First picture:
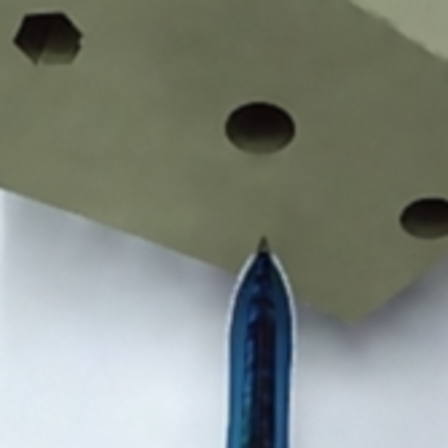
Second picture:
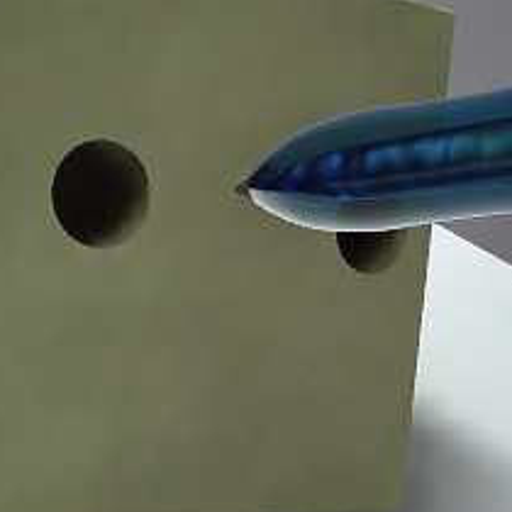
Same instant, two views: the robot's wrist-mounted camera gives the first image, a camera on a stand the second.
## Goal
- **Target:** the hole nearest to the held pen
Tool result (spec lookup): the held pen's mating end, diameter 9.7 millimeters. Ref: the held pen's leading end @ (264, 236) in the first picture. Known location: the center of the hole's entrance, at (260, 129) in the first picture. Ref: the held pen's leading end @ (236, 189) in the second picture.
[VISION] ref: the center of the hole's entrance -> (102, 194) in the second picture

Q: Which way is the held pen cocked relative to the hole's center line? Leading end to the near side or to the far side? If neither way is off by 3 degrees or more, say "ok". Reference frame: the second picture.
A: ok
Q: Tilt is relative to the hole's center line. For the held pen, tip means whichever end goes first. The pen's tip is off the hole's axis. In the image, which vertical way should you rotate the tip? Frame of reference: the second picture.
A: Up
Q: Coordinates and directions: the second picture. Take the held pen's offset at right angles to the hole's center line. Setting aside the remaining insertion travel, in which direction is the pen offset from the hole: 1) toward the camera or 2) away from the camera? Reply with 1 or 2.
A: 2
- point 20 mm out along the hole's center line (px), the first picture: (255, 204)
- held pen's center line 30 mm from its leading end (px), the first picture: (259, 388)
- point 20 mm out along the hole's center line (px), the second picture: (185, 194)
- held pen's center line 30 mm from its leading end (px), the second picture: (449, 159)
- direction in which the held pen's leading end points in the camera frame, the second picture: [-0.50, -0.03, 0.86]
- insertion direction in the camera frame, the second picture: [-0.52, -0.10, 0.85]
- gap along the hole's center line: 27.3 mm
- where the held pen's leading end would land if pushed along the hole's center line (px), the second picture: (114, 190)
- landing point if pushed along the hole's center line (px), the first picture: (268, 130)
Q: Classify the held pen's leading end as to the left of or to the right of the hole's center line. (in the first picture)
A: right
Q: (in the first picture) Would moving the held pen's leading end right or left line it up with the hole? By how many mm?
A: left, 1.6 mm
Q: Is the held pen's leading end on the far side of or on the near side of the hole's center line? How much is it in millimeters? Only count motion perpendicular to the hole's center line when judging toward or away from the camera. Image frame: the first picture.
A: far side, 0.2 mm
